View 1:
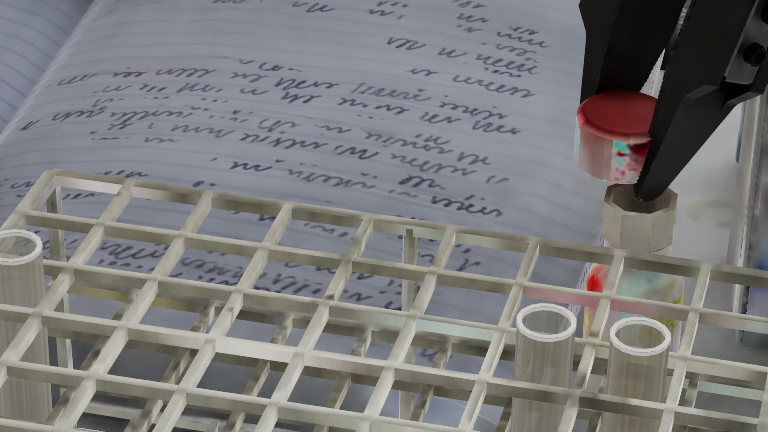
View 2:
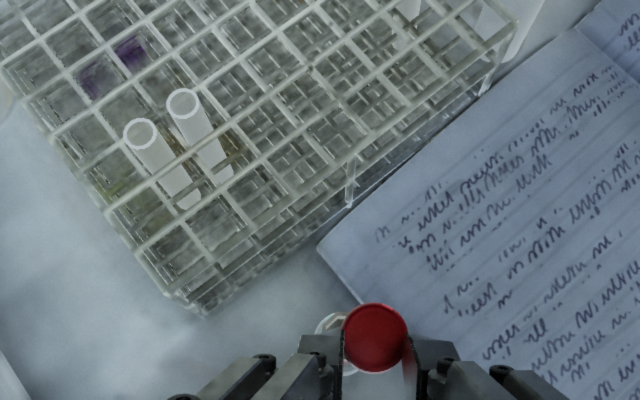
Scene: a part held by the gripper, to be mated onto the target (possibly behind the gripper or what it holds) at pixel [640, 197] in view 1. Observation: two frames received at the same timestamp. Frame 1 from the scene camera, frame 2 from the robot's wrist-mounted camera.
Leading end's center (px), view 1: (621, 159)
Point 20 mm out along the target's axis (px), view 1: (646, 123)
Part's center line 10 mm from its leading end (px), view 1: (625, 123)
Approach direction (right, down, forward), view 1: [0.00, 0.86, 0.52]
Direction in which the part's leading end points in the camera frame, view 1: [-0.03, 0.84, 0.54]
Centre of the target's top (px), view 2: (344, 335)
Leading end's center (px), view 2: (372, 340)
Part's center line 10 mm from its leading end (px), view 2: (373, 337)
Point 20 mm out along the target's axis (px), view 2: (346, 329)
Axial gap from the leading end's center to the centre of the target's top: 5.1 mm
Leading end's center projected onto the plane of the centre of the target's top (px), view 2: (372, 341)
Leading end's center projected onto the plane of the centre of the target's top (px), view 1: (620, 178)
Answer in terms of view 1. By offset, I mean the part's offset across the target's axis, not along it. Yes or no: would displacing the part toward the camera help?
Yes
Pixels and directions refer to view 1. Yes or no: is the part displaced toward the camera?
No
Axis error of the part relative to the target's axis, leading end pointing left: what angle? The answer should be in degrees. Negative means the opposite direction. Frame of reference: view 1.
1
